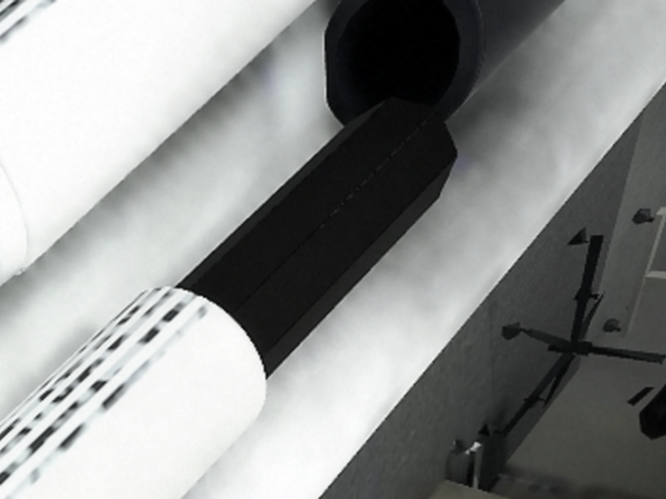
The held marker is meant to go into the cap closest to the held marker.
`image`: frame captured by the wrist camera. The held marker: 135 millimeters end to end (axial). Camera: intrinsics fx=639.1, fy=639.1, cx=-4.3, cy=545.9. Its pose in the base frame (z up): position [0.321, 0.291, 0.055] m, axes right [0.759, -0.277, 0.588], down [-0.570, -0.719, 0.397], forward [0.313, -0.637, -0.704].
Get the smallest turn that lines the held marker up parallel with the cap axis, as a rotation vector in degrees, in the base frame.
[0, -1, 0]
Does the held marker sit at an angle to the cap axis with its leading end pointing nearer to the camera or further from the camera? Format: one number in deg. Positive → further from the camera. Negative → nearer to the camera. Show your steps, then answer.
If it were straight, the held marker would be seen about 37° from end-on
It's seen about 36° from end-on
Its tail end leans 37 - 36 = 1° nearer to the camera, so its leading end points further from the camera
So: 1
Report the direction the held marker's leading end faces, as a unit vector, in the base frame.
[0.99, 0.15, -0.03]
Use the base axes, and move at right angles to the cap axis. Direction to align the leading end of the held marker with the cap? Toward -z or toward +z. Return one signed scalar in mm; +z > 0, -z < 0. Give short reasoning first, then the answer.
Move toward the bottom of the picture ≈ -8.8 mm, along [0.12, -0.76, 0.64]
Move further from the camera ≈ 2.6 mm, along [0.10, -0.63, -0.77]
z: -8.8 × 0.64 + 2.6 × -0.77 = -7.6 mm
So: -7.6
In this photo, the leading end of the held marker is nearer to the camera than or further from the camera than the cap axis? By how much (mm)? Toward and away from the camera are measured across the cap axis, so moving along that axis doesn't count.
2.6 mm nearer
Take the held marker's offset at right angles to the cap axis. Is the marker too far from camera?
No
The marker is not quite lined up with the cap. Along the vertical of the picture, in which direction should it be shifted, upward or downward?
Upward
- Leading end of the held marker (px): (392, 160)
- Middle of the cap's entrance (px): (395, 60)
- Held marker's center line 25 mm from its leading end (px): (267, 285)
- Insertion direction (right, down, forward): [0.71, -0.68, 0.21]
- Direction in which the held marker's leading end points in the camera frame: [0.69, -0.68, 0.23]
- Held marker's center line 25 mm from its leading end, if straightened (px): (262, 286)
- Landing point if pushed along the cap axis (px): (457, 98)
